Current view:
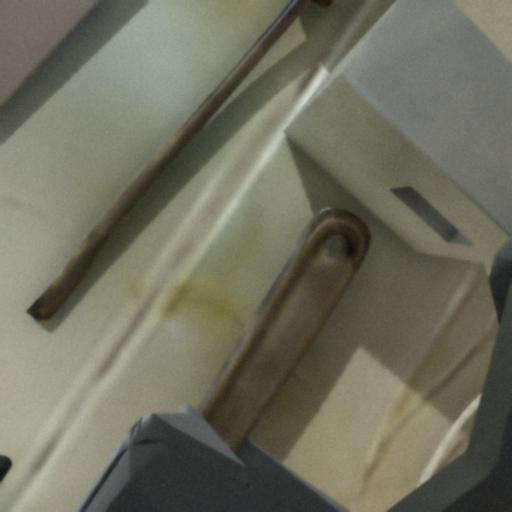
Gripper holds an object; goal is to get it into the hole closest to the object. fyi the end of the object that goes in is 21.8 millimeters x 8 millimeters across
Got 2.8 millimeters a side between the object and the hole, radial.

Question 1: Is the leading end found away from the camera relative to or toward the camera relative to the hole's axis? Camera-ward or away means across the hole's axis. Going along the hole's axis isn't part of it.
away
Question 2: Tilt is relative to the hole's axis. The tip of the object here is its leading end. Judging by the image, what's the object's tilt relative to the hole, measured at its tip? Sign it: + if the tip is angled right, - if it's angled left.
-6°
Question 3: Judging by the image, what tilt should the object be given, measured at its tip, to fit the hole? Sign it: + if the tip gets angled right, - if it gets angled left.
6°
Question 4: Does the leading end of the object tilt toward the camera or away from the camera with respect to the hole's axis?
toward
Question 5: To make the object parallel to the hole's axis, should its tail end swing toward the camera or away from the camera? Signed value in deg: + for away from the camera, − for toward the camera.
-3
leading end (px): (352, 215)
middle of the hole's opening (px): (430, 216)
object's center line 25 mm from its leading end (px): (312, 276)
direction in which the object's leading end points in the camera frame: [0.54, -0.84, -0.01]
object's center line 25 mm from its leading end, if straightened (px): (306, 271)
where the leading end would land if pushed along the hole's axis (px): (372, 190)
